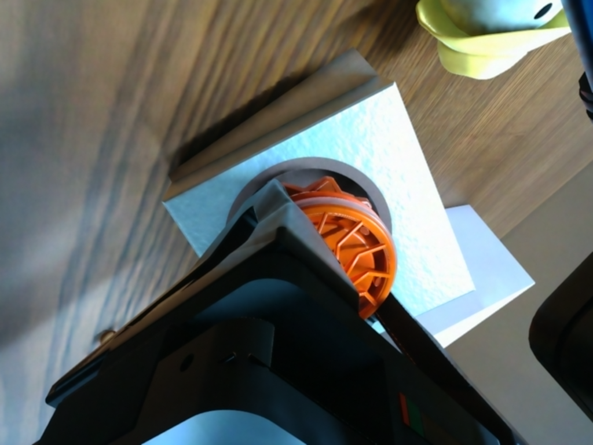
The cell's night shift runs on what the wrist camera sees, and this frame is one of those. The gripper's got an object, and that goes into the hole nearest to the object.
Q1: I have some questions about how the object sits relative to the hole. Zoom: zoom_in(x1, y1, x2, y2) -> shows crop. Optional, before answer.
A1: zoom_in(160, 80, 440, 360)
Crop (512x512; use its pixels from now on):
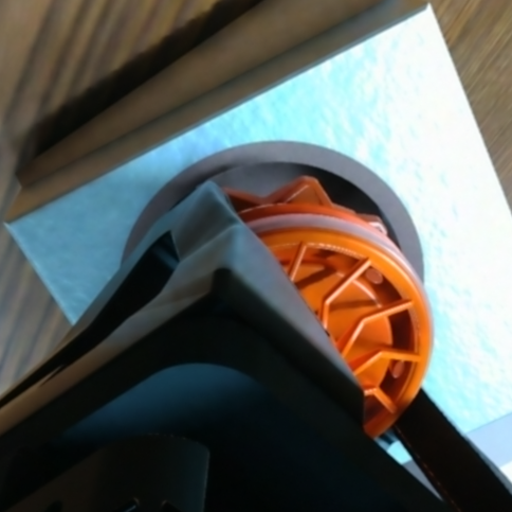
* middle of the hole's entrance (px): (273, 290)
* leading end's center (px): (273, 293)
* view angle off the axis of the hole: 26.0 deg
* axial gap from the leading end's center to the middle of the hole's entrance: 7 mm
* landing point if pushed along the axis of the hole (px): (270, 278)
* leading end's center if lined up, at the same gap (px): (277, 305)

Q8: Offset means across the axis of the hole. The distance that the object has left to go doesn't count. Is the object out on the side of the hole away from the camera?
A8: No

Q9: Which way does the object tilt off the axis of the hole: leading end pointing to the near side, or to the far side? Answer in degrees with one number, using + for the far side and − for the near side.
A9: -4.3
